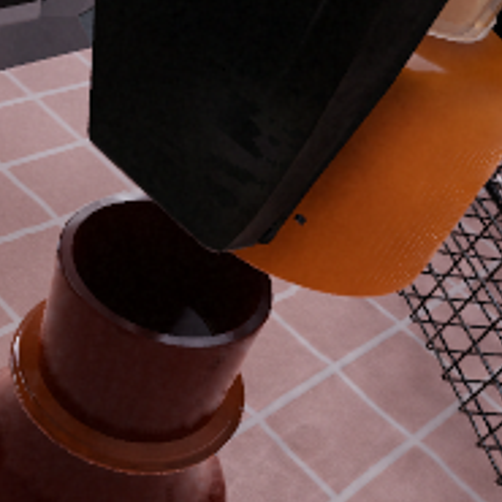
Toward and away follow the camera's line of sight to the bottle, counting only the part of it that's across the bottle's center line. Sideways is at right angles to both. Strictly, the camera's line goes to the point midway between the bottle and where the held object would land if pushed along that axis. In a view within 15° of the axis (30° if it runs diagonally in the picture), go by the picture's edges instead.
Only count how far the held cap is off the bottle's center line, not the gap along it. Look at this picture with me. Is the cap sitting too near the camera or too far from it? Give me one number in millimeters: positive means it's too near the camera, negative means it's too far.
-12.0 mm
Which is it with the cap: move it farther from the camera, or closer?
Move it closer to the camera, 12.0 mm.
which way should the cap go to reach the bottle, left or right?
left
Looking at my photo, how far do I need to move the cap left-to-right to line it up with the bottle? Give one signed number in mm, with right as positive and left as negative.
-9.5 mm
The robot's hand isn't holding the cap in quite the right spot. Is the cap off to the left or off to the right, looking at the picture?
It's off to the right.
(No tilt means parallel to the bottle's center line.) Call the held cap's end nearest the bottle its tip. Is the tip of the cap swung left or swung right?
It's swung left.
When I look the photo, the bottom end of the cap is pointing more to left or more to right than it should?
left
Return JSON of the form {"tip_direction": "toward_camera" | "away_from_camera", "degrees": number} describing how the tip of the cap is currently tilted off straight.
{"tip_direction": "toward_camera", "degrees": 4.1}
